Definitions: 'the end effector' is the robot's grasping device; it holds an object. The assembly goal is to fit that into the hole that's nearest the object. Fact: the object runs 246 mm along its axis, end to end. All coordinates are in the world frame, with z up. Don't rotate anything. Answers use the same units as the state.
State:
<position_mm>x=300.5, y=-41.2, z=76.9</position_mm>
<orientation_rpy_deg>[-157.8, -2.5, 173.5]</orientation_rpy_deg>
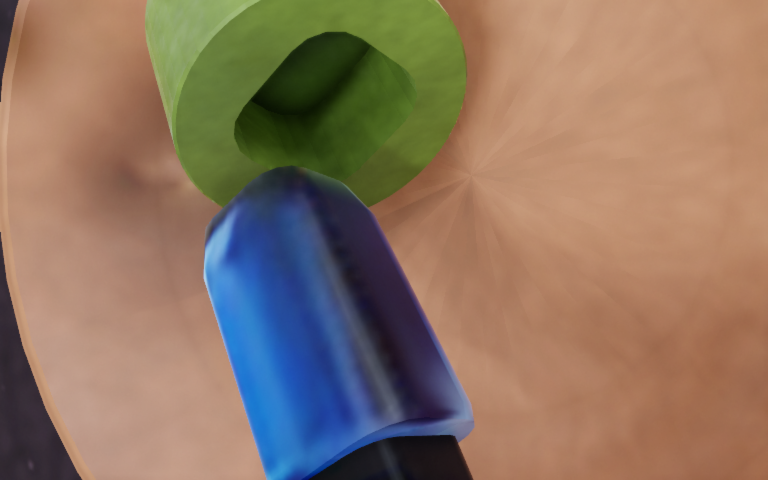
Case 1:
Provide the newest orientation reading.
[-157.8, -2.5, 173.5]
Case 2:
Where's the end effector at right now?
x=300.5, y=-41.2, z=76.9
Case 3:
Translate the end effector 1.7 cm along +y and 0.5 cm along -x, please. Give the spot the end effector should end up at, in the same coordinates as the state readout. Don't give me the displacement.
x=295.5, y=-24.2, z=76.9
